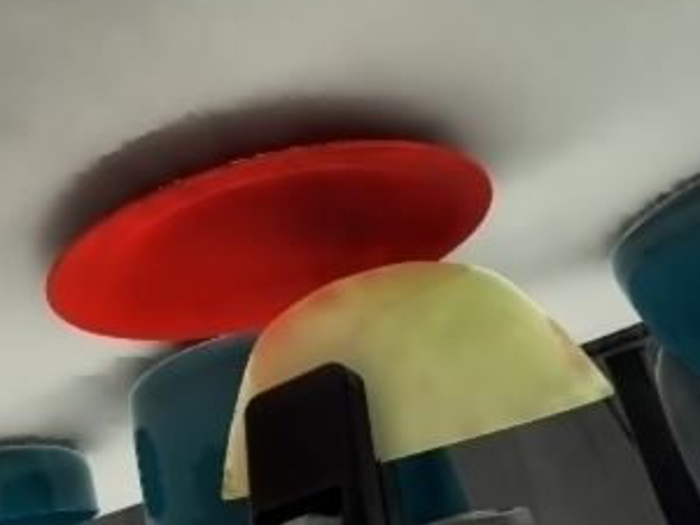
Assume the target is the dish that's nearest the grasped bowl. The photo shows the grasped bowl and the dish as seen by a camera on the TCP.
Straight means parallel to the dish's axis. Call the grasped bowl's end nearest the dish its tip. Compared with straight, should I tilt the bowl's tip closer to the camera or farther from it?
Farther from the camera.
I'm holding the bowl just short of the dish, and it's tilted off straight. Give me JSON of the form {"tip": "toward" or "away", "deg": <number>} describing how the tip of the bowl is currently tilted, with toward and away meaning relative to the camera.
{"tip": "toward", "deg": 6}
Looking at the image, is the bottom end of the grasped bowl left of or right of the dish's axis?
right
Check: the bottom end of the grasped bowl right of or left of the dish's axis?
right
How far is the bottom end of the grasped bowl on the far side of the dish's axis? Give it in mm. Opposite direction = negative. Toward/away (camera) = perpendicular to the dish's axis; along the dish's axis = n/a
-1
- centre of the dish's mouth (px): (273, 262)
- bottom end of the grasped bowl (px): (368, 283)
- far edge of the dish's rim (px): (295, 311)
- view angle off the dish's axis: 70°
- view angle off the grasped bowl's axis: 80°
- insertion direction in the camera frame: [-0.26, -0.91, 0.32]
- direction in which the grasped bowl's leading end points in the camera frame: [-0.26, -0.94, 0.22]
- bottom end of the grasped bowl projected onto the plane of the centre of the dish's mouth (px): (354, 236)
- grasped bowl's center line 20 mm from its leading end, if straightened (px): (395, 370)
